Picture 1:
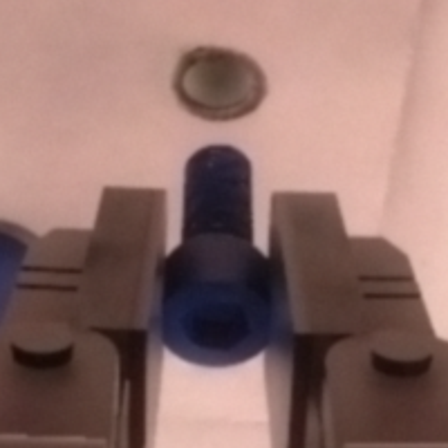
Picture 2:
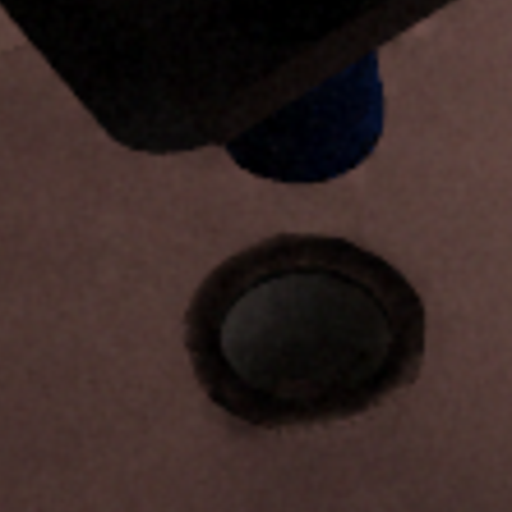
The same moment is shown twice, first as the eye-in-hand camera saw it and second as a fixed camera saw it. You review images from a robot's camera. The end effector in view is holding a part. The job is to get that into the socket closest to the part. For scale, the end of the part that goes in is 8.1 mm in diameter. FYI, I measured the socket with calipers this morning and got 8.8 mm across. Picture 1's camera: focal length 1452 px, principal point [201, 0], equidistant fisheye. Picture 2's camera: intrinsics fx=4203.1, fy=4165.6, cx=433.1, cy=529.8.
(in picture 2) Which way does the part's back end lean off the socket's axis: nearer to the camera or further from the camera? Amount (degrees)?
nearer, 2°
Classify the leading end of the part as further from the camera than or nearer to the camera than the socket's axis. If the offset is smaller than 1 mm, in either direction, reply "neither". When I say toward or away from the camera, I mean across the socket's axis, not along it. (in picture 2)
neither
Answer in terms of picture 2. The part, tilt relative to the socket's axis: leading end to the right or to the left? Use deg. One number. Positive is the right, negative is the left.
6
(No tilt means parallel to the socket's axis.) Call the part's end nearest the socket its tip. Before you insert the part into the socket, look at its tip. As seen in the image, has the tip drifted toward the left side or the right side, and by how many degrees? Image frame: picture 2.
The right side, 6 degrees
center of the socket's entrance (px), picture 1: [217, 84]
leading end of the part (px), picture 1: [218, 169]
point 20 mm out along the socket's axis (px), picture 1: [214, 192]
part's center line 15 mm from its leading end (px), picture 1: [217, 248]
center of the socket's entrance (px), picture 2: [305, 331]
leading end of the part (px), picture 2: [303, 125]
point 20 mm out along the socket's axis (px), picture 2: [304, 76]
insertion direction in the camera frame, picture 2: [-0.02, 0.58, 0.82]
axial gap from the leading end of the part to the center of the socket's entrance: 16 mm
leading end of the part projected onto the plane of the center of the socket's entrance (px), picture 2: [304, 325]
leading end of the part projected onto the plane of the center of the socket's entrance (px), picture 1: [220, 85]
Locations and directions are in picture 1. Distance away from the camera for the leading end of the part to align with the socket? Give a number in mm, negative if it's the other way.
0
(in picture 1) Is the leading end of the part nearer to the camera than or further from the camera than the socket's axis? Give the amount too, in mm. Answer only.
0 mm
